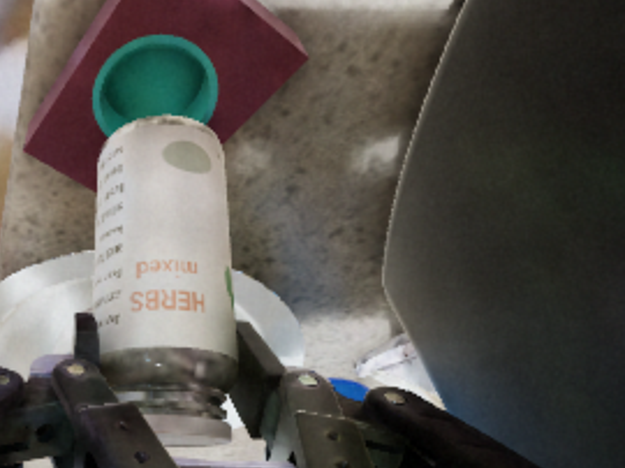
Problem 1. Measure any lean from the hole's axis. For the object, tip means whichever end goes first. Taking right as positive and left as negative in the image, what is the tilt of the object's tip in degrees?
3°

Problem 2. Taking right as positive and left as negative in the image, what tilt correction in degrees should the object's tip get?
-3°

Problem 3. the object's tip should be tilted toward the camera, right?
no
